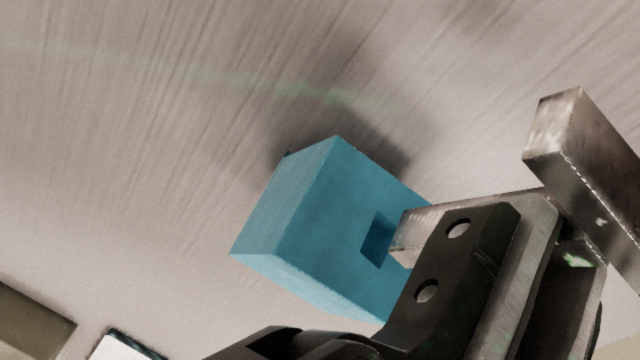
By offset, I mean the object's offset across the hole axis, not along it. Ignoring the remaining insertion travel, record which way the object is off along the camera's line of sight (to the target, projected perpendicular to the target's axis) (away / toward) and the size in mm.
Toward, 5.1 mm

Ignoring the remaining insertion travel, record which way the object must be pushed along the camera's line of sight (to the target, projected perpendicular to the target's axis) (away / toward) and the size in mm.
Away, 5.1 mm

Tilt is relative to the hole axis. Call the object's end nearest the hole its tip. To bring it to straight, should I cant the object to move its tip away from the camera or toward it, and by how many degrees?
Tip away from the camera, 4°

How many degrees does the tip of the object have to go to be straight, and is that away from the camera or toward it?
4°, away from the camera
